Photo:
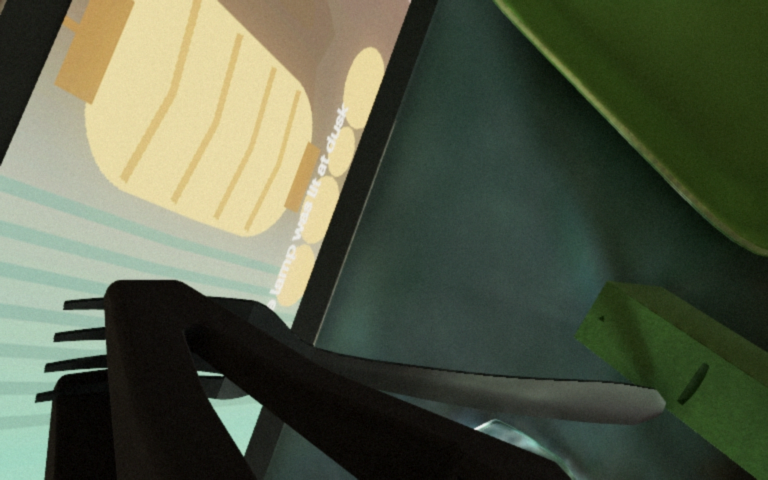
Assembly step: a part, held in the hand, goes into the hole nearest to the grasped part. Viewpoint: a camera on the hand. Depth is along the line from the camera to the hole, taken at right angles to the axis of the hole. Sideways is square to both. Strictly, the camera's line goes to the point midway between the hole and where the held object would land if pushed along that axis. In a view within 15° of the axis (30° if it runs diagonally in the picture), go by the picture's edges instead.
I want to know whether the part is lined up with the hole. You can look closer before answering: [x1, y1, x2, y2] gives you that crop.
[510, 270, 720, 480]
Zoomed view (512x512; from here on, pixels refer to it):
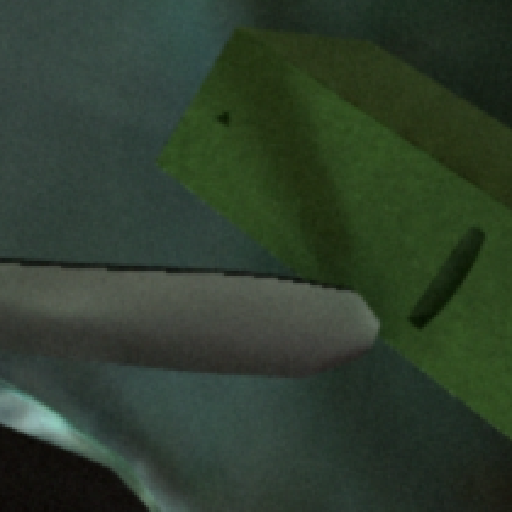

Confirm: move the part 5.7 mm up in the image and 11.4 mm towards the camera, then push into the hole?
No. Tilt the part's back end 10° down in the image and 8° towards the camera, pivoting on its leading end. Then make that move, and push it straight in.
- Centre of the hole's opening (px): [448, 279]
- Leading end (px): [368, 340]
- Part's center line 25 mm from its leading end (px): [249, 324]
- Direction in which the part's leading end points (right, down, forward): [0.83, 0.22, 0.51]
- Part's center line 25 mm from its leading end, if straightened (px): [282, 357]
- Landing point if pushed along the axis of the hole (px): [378, 338]
